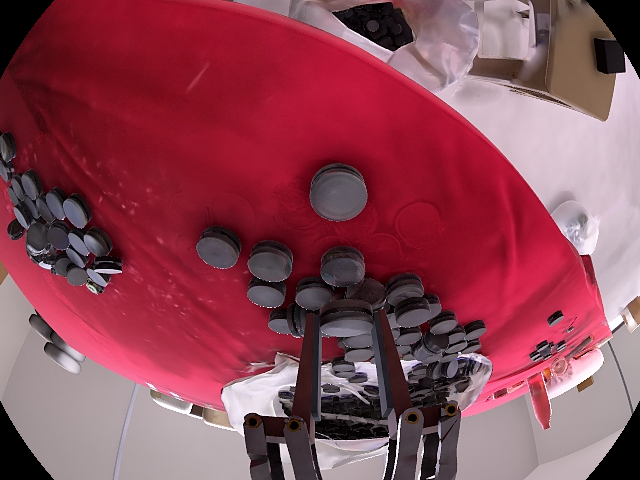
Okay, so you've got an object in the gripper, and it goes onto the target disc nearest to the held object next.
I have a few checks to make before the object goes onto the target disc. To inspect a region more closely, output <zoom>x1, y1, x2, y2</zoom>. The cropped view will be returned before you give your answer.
<zoom>270, 220, 390, 340</zoom>
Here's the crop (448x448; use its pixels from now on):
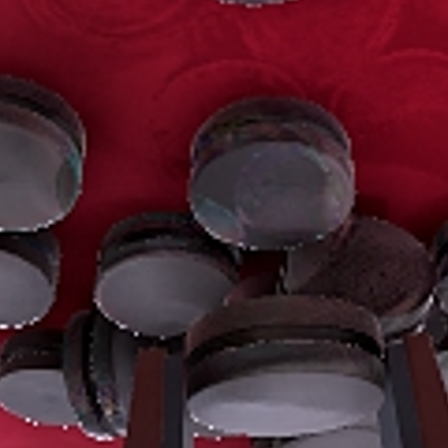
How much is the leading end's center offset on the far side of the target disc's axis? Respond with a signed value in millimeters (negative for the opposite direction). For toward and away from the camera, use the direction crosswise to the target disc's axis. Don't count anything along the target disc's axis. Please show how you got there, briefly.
Leading end at (283, 336), target disc at (272, 199)
Gap along the axis ≈ 35.3 mm
Pushed straight on, it lands at (275, 182)
Its miss has a component of 16.8 px closer to the camera
Scale that way ≈ 3.37 px/mm
Offset = 16.8 / 3.37 = 5.0 mm
Answer: -5.0
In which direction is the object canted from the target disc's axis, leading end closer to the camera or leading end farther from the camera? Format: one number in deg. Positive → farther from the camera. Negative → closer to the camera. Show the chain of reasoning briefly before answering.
If it were straight, the object would be seen about 58° from end-on
It's seen about 67° from end-on
Its tail end leans 67 - 58 = 9° farther from the camera, so its leading end points closer to the camera
Answer: -9
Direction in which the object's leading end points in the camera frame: [0.00, -0.77, 0.64]
